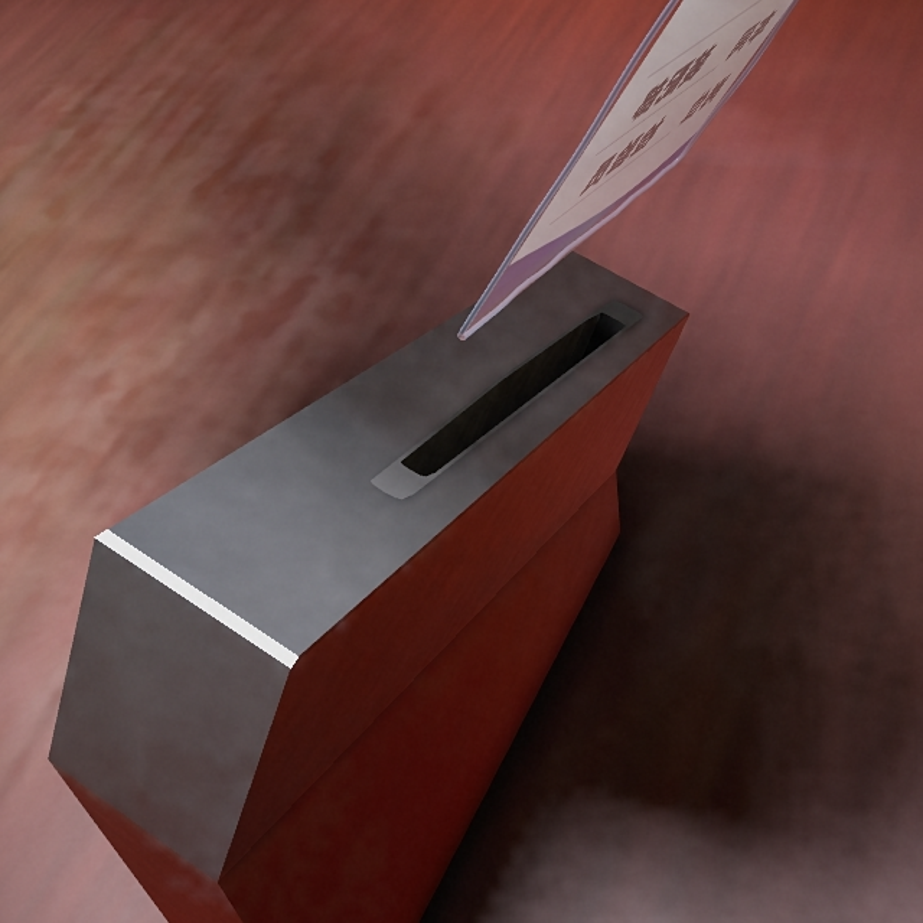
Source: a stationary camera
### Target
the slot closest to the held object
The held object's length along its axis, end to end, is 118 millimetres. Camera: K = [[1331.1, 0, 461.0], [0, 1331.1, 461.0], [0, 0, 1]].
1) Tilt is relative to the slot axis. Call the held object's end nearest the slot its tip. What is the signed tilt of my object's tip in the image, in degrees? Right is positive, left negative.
-10.4°

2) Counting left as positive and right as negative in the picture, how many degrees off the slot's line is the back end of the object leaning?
-10.4°

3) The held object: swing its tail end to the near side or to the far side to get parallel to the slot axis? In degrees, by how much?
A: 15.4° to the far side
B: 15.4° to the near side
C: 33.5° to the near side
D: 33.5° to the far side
A

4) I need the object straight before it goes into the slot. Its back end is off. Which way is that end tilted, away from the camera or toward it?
Toward the camera.

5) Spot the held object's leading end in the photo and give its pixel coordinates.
(577, 243)

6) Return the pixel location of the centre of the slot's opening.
(525, 383)

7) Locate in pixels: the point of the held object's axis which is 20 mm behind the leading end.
(643, 149)

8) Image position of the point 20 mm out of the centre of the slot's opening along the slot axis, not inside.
(568, 278)

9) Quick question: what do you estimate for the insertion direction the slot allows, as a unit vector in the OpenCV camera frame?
[-0.31, 0.78, 0.54]

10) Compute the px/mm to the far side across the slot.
2.9

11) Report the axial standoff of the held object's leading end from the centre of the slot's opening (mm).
26.0

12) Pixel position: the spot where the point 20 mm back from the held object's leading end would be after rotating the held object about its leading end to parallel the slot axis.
(626, 123)

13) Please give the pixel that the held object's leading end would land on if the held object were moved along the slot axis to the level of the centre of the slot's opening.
(521, 381)

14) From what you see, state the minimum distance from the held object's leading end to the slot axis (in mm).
0.7
